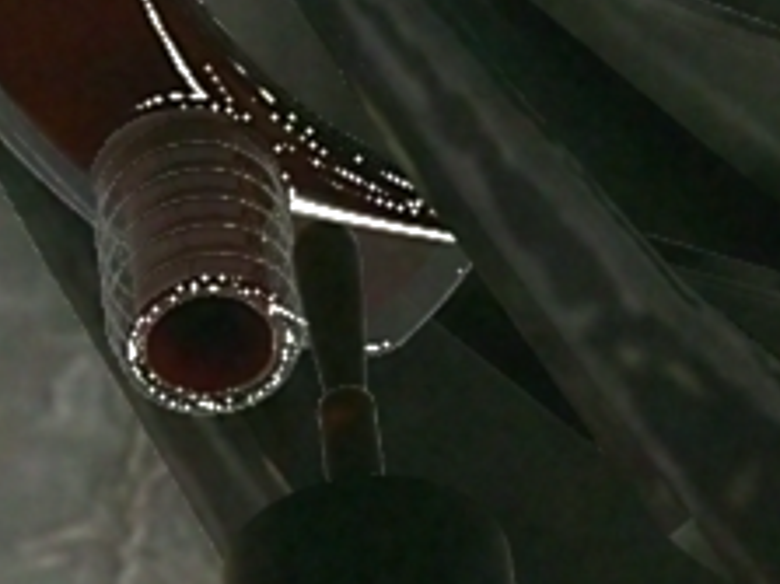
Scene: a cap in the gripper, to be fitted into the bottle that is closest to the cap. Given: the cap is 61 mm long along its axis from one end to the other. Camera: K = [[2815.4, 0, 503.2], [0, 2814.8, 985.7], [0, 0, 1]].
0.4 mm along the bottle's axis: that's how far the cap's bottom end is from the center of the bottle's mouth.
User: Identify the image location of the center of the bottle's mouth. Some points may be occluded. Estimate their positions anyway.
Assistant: (209, 346)
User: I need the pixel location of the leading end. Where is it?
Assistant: (323, 238)
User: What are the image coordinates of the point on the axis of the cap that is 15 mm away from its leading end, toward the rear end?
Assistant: (346, 433)
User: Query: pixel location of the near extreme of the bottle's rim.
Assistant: (203, 298)
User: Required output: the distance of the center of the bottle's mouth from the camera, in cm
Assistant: 17.0 cm
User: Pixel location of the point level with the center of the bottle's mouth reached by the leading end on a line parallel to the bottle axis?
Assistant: (323, 234)
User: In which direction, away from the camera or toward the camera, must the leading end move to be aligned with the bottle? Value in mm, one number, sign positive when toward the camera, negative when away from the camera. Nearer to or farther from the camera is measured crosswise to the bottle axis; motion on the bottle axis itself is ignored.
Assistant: -7.5
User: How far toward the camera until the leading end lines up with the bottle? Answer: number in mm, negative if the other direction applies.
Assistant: -7.5
